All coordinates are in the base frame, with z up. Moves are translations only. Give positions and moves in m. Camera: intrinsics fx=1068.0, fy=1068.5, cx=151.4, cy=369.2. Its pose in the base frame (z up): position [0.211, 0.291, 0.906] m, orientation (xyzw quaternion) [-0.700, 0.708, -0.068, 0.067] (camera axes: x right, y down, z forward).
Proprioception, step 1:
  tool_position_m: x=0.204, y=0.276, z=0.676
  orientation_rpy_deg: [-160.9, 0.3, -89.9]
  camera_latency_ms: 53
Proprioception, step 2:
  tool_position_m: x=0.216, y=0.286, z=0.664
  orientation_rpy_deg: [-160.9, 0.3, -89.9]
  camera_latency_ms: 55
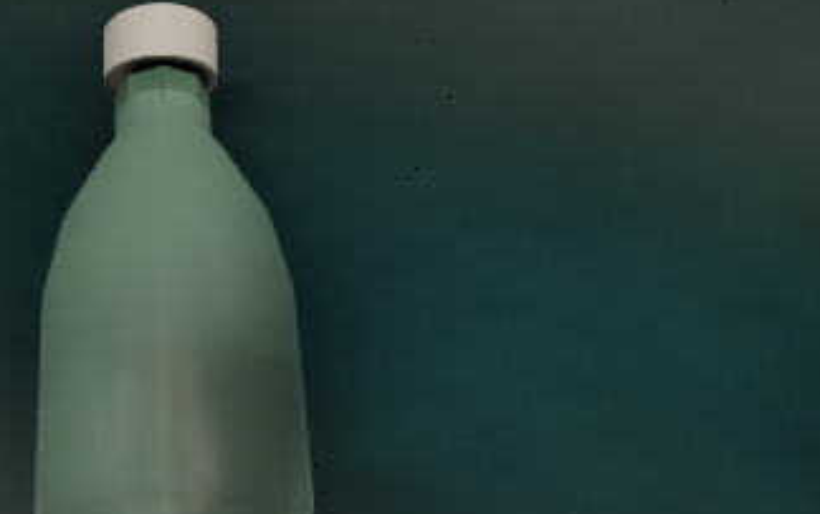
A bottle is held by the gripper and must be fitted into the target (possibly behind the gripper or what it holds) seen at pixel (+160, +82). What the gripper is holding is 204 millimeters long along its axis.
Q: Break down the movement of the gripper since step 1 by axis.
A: x=0.012, y=0.010, z=-0.012

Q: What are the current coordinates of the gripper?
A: x=0.216, y=0.286, z=0.664
